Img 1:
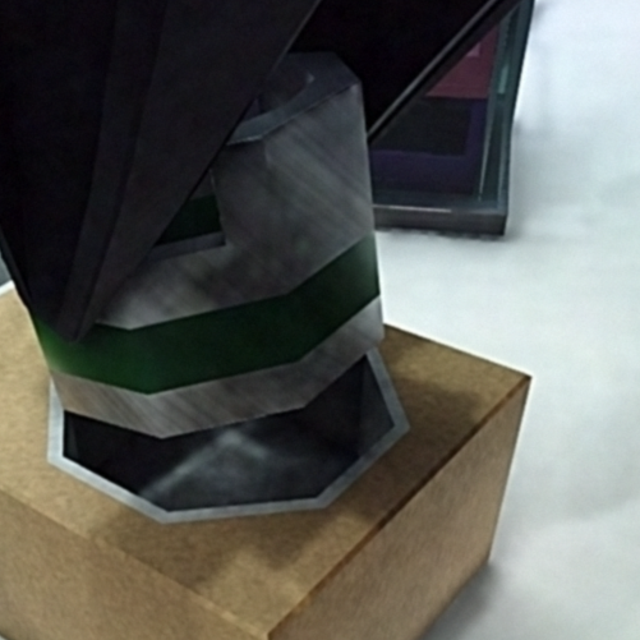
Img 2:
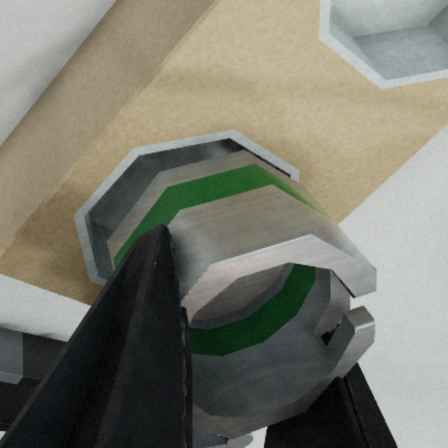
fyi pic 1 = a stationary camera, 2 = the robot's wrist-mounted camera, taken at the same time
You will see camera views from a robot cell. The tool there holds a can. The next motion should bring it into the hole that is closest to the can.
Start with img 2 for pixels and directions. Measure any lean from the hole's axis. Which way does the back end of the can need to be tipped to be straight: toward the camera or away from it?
The back end needs to be tipped away from the camera.

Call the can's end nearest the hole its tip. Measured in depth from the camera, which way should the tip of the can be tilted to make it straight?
Toward the camera

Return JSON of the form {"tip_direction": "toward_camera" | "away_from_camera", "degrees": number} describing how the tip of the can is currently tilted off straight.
{"tip_direction": "away_from_camera", "degrees": 7.6}

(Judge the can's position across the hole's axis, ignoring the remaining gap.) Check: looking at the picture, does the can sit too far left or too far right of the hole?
Too far right

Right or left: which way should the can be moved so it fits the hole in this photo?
left

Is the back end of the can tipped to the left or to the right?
right
